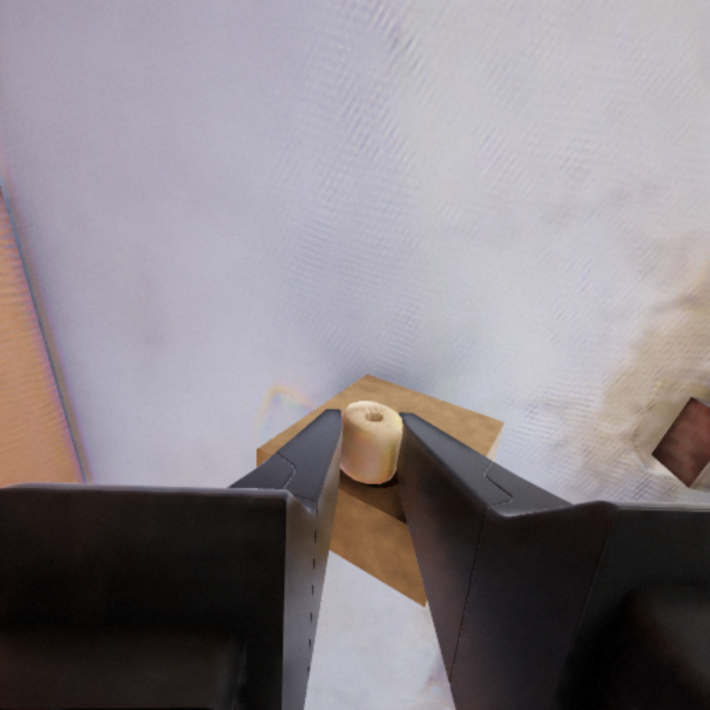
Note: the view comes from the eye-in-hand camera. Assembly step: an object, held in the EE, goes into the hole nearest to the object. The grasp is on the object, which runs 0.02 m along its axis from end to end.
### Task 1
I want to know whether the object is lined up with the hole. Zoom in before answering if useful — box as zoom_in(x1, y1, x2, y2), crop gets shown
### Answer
zoom_in(290, 390, 440, 540)
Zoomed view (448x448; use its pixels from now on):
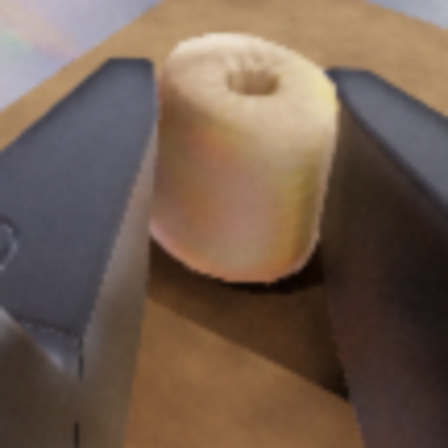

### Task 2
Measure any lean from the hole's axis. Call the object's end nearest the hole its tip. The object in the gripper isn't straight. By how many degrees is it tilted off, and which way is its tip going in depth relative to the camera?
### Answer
16°, tip away from the camera

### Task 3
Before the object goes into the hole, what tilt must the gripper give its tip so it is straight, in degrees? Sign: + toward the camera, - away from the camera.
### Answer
+16°

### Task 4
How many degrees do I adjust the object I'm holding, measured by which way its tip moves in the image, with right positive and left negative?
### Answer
2°

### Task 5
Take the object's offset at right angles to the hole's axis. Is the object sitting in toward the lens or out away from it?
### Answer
in

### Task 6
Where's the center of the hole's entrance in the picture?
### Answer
(244, 242)

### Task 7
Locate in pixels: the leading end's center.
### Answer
(226, 222)

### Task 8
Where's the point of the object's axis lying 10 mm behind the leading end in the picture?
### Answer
(238, 153)

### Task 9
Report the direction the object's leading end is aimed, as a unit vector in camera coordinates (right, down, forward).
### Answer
[-0.08, 0.76, 0.64]

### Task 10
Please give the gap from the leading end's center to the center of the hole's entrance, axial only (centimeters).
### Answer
0.43

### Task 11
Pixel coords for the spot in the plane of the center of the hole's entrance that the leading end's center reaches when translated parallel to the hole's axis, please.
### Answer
(222, 259)

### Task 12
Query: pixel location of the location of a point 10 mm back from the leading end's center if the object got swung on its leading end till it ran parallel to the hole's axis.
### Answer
(237, 131)

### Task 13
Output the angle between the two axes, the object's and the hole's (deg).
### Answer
16
